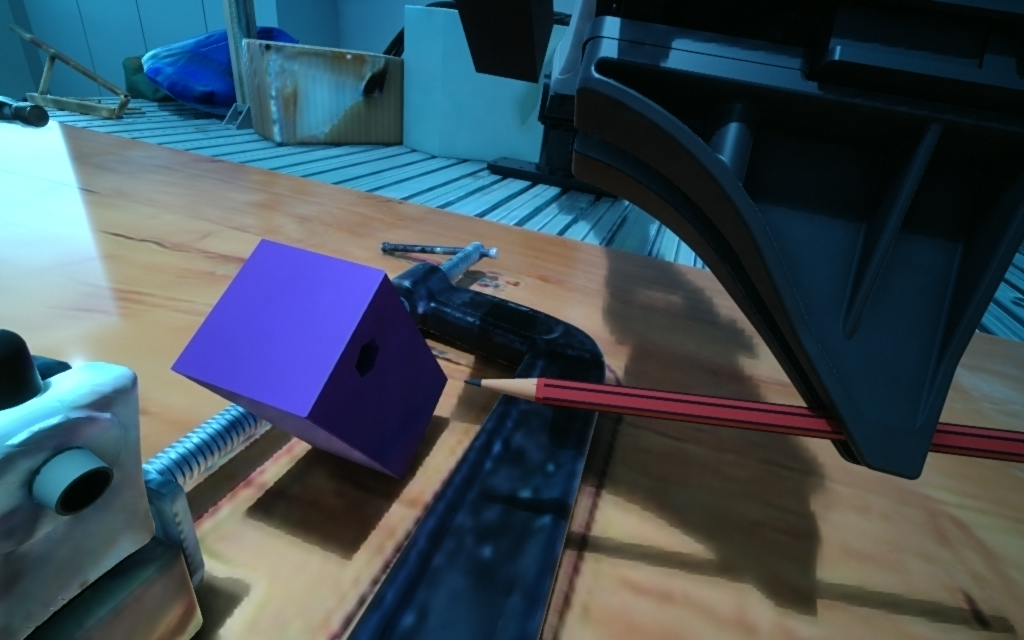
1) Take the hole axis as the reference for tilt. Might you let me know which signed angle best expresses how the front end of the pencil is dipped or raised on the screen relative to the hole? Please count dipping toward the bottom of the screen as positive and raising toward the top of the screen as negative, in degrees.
+10°

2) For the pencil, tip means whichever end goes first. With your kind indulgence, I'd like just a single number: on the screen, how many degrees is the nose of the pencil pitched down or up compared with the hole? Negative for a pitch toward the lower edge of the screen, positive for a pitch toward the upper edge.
-10°

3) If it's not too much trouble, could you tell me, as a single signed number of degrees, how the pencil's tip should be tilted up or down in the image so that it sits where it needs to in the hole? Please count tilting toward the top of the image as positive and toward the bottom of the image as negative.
+10°

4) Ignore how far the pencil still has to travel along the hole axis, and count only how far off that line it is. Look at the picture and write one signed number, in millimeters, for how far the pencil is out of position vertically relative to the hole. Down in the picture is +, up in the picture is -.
-1.5 mm

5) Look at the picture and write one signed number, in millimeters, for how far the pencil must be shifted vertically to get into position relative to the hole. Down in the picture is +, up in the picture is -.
+1.5 mm

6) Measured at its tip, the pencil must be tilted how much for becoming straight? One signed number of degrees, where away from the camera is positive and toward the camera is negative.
+6°

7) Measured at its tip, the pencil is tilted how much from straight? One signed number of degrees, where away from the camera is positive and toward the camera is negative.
-6°

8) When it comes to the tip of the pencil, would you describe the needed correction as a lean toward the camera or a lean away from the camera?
Away

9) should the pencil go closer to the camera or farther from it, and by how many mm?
closer to the camera, 3.4 mm

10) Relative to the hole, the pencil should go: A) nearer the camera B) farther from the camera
A

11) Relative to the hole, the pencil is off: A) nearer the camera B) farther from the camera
B
